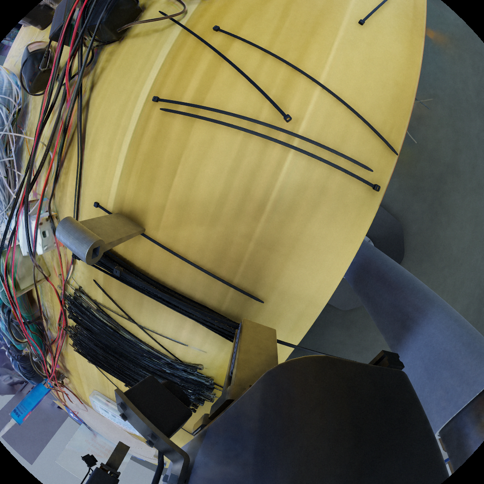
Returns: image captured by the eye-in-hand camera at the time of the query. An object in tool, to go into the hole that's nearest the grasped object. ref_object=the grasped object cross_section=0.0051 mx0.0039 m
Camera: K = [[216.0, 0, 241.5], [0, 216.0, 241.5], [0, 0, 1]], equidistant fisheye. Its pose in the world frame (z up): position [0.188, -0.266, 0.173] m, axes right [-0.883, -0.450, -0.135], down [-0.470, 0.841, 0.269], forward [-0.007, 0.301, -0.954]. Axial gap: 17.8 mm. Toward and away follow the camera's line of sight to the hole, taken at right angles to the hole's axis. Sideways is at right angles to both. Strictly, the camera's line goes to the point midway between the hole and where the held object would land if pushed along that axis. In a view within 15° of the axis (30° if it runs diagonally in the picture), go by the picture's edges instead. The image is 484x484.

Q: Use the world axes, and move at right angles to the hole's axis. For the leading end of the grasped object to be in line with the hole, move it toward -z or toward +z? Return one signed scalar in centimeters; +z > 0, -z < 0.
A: 0.28

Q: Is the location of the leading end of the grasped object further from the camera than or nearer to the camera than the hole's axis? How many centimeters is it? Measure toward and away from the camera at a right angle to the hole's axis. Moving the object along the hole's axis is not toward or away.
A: further, 0.53 cm

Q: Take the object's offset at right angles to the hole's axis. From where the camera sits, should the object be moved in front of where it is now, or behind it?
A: in front

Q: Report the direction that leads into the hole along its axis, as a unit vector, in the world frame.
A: [1.00, 0.00, 0.00]

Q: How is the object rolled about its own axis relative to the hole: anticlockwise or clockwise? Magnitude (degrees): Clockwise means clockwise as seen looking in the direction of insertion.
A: Unclear from this view: somewhere between 8° clockwise and 55° anticlockwise. I'd look again from closer, or from another side.

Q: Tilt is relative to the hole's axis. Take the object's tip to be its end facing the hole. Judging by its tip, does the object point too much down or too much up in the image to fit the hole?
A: down

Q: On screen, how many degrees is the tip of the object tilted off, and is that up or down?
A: 5°, down

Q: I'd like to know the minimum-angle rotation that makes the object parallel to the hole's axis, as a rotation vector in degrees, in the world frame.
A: [0, 3, -4]

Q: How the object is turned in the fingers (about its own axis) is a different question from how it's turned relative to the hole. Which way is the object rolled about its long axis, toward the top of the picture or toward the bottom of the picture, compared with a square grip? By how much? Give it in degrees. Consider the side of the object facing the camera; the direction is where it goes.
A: Hard to tell from this view: probably between 14° up and 48° down. I'd look again from closer, or from another side.
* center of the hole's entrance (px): (95, 252)
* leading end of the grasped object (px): (115, 269)
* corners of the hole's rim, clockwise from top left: (93, 248), (100, 245), (98, 256), (91, 259)
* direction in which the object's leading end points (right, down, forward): [-0.92, -0.40, -0.03]
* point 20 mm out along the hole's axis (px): (116, 267)
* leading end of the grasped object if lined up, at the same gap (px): (113, 265)
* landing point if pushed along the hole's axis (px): (97, 256)
